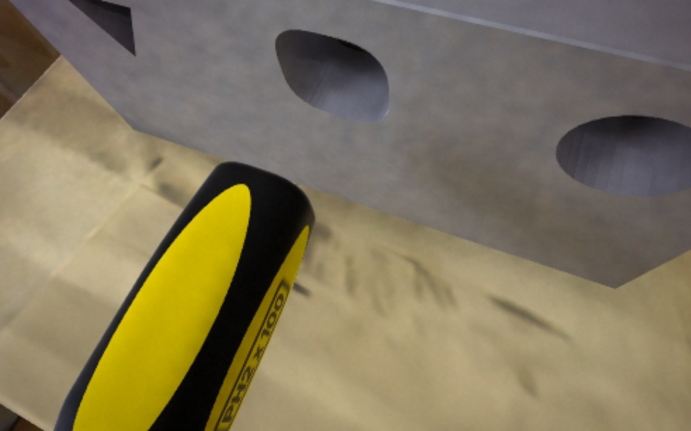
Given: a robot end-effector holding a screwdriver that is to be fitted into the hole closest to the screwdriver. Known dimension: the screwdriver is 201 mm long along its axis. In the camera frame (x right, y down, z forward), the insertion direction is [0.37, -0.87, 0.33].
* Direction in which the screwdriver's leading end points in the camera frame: [0.38, -0.87, 0.33]
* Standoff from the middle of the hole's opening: 28.9 mm
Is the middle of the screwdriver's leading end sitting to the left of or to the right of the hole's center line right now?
Left
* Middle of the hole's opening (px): [333, 80]
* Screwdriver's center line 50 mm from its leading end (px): [155, 411]
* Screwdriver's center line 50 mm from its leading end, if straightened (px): [156, 412]
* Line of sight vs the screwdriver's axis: 71°
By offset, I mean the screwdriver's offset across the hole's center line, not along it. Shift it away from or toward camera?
Toward
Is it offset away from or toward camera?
Away
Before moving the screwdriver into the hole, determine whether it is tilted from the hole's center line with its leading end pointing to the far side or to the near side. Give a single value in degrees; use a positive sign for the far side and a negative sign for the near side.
0
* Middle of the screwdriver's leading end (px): [273, 184]
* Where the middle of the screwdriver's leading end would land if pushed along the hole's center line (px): [324, 84]
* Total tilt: 0°
